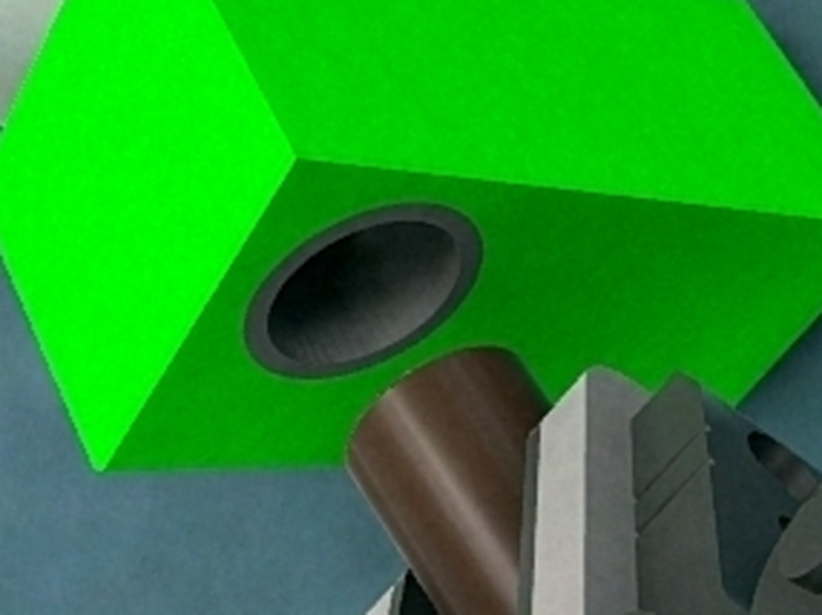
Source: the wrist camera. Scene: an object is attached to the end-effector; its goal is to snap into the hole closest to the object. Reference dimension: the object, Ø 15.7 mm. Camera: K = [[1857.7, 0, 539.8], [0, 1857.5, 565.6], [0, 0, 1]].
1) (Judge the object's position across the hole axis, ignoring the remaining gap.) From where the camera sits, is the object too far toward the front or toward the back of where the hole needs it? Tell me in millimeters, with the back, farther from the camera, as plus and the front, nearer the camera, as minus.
-1.0 mm

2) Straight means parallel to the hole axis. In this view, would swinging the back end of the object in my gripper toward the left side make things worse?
No

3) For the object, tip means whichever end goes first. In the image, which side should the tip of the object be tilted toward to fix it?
Right

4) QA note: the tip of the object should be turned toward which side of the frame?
Right
